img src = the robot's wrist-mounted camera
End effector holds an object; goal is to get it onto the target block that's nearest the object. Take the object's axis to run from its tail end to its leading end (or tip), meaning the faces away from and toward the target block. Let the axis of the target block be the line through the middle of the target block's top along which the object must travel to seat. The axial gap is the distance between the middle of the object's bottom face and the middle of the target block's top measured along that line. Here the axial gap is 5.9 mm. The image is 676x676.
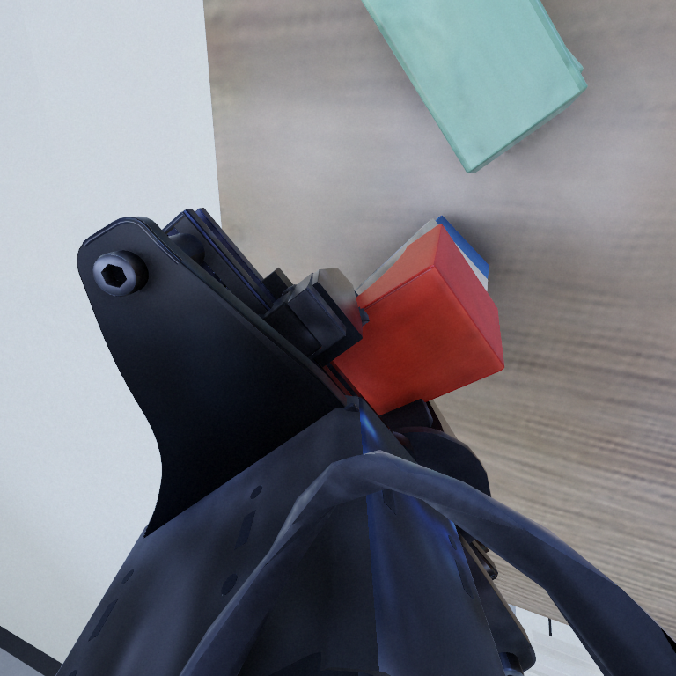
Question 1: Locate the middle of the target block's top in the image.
(379, 329)
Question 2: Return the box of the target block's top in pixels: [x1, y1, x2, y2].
[292, 228, 488, 407]
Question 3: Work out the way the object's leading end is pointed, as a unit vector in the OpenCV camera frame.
[0.27, -0.52, 0.81]
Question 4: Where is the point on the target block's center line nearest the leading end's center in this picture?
(374, 335)
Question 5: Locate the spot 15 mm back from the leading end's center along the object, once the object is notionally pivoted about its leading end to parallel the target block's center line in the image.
(368, 336)
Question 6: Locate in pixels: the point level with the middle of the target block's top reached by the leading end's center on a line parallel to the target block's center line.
(387, 312)
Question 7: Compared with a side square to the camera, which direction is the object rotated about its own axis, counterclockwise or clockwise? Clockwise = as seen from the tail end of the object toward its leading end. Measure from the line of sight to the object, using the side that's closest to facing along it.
Clockwise
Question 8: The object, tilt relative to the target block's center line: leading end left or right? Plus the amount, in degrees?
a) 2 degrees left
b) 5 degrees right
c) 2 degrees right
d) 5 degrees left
d
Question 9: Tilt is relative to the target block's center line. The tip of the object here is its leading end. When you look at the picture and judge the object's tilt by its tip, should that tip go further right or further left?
The tip should go further right.
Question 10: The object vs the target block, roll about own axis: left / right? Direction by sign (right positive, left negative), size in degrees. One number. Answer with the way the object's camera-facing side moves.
9
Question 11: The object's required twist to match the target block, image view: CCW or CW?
CCW
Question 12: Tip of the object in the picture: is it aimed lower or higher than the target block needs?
higher
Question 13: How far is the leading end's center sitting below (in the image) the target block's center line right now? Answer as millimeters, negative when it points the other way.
-6
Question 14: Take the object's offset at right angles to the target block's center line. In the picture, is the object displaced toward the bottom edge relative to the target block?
No
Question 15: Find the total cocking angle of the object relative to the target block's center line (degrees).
10
